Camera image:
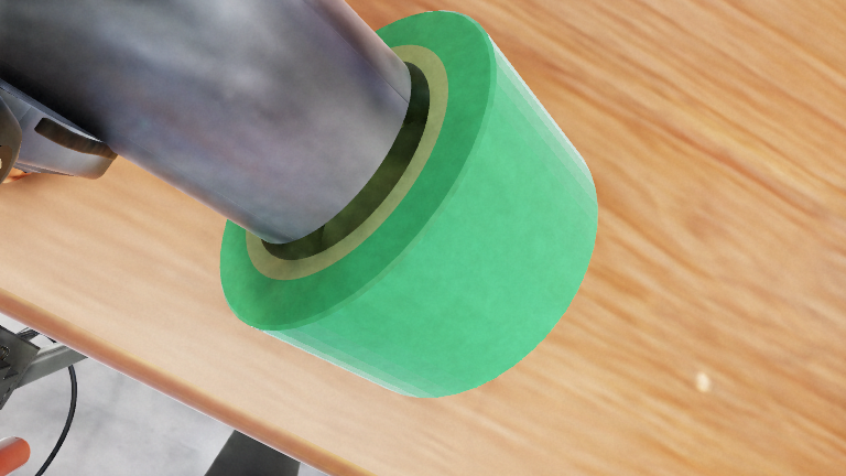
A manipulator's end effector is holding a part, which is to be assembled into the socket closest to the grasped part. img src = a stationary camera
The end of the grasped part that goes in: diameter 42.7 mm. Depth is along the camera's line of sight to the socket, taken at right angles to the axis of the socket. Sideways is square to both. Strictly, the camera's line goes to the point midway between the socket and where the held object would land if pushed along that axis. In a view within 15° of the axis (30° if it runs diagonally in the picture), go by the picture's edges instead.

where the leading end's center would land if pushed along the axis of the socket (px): (342,158)
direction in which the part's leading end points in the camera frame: [0.63, 0.48, 0.61]
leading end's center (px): (325,145)
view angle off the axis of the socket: 63°
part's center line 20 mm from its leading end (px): (238,76)
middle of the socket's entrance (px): (336,155)
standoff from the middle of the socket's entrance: 4.4 mm
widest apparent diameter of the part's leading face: 226 px
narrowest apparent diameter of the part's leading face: 95 px
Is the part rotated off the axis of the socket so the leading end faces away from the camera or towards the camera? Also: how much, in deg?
2° towards
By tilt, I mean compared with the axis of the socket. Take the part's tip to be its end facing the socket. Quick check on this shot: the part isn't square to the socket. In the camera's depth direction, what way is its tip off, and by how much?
Toward the camera, 2°
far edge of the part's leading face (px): (294,120)
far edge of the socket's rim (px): (299,125)
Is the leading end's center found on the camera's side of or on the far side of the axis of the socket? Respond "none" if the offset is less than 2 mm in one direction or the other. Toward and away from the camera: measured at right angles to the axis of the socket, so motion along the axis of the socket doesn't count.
camera's side
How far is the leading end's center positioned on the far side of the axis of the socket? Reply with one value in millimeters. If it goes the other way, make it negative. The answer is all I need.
-2.7
